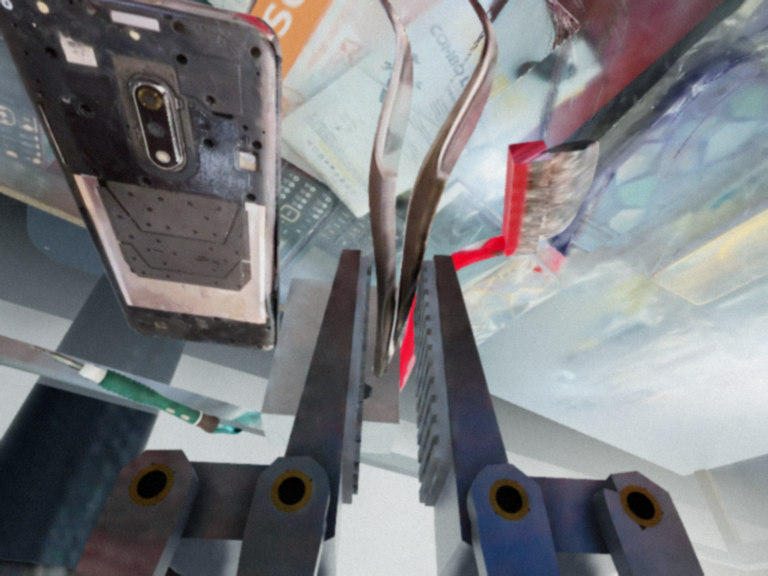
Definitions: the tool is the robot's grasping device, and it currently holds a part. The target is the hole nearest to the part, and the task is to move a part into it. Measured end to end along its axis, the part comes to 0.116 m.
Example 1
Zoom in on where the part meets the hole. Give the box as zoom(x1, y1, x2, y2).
zoom(320, 330, 420, 430)
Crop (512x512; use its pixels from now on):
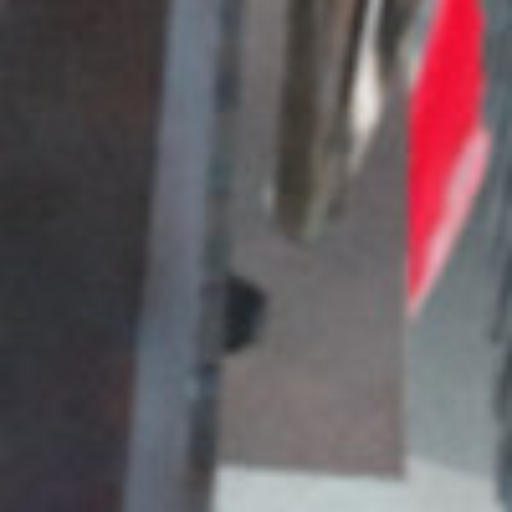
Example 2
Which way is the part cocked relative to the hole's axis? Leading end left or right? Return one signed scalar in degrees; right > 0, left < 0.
1
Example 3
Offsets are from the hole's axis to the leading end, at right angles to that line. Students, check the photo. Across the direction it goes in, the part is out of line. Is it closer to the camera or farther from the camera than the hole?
Farther
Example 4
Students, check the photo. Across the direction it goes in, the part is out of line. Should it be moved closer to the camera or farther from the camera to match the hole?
Closer
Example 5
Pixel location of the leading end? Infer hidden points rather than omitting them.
[303, 213]
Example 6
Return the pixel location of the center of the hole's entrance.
[212, 312]
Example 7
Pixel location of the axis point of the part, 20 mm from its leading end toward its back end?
[333, 48]
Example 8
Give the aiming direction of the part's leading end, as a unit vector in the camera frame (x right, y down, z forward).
[-0.10, 0.66, 0.75]
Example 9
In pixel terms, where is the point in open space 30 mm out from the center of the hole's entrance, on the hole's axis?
[249, 87]
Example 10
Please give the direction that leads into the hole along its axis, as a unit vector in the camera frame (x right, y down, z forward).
[-0.12, 0.65, 0.75]
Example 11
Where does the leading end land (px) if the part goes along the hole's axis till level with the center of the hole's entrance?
[283, 305]
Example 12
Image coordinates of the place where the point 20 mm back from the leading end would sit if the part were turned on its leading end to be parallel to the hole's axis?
[338, 50]
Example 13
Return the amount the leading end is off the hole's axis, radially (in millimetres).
5.3 mm
